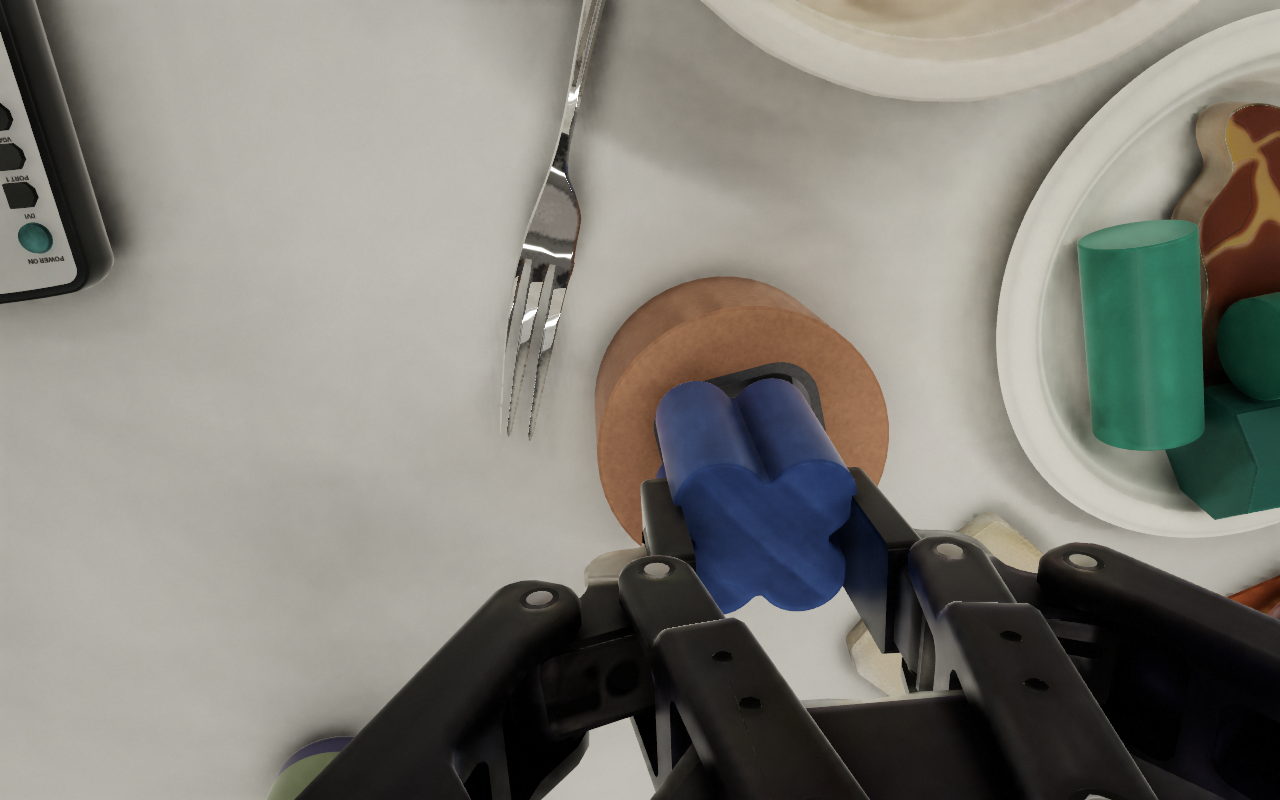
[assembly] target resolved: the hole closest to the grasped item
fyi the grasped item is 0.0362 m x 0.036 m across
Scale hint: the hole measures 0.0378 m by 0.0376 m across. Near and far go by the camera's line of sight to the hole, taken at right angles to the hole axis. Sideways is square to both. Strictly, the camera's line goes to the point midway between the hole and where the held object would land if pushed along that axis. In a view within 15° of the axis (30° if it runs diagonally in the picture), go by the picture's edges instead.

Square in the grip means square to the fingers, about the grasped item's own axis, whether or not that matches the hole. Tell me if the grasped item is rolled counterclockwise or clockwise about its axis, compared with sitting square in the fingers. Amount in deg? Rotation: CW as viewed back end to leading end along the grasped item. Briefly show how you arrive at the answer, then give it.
Across its leading end, its midline runs from [654, 449] to [802, 444]
Square in the fingers, that would run from [654, 451] to [802, 442]
So it's rolled about 2° clockwise
So: 2° clockwise

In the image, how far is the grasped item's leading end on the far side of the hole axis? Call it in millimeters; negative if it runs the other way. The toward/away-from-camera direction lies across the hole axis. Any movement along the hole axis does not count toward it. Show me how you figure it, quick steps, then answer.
Leading end at [729, 447], hole at [745, 451]
Gap along the axis ≈ 10.6 mm
Pushed straight in, it lands at [721, 431]
Its miss has a component of 28.4 px to the near side
Scale that way ≈ 3.6 px/mm
Offset = 28.4 / 3.6 = 7.9 mm
So: -7.9

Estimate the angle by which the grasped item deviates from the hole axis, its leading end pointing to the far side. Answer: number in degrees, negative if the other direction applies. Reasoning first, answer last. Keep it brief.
Leading end at [729, 447]
30 mm back along its center line: [754, 516]
If it were straight, that would be at [754, 502]
The difference has a component of 13.2 px to the far side
At about 4.3 px/mm, that's 13.2 / 4.3 = 3.1 mm
Its back end leans asin(3.1 / 30) = 6° that way, so its leading end points to the near side
So: -6

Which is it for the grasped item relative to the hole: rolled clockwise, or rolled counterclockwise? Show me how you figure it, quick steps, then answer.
Across its leading end, its midline runs from [654, 449] to [802, 444]
Matched to the hole, that would run from [656, 465] to [801, 429]
So it's rolled about 14° clockwise
So: clockwise

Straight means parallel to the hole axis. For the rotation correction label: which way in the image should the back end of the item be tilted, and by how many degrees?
Right, 3°
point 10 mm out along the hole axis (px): [753, 467]
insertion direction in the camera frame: [-0.07, -0.32, 0.94]
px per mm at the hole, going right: 3.9
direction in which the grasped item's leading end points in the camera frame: [-0.08, -0.43, 0.90]
